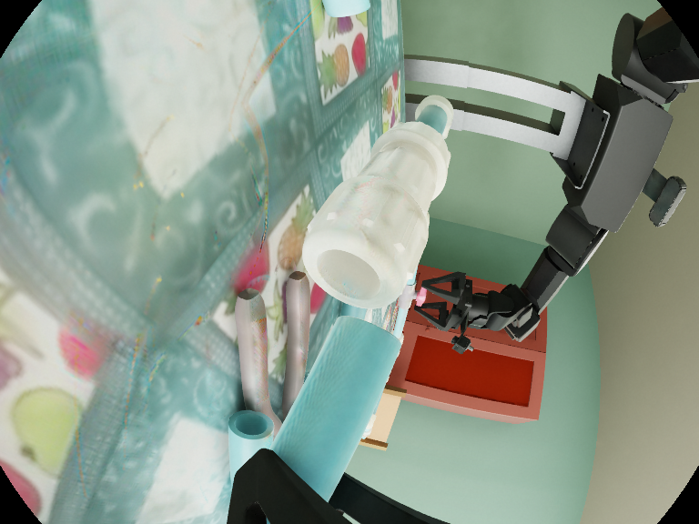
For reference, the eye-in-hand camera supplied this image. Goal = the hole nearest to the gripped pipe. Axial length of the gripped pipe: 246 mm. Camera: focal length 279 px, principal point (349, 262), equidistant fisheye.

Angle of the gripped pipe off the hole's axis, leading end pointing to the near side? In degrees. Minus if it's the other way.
+10

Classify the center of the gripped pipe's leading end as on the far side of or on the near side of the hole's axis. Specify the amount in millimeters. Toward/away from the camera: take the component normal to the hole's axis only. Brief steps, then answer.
Leading end at (370, 330), hole at (347, 277)
Gap along the axis ≈ 11.7 mm
Pushed straight in, it lands at (383, 300)
Its miss has a component of 4.6 px to the far side
Scale that way ≈ 1.74 px/mm
Offset = 4.6 / 1.74 = 2.6 mm
Answer: 2.6 mm to the far side
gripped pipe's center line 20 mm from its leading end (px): (341, 390)
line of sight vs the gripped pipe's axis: 74 deg
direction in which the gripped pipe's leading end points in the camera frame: [0.42, -0.79, 0.45]
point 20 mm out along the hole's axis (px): (318, 328)
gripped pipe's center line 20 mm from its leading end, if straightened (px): (342, 389)
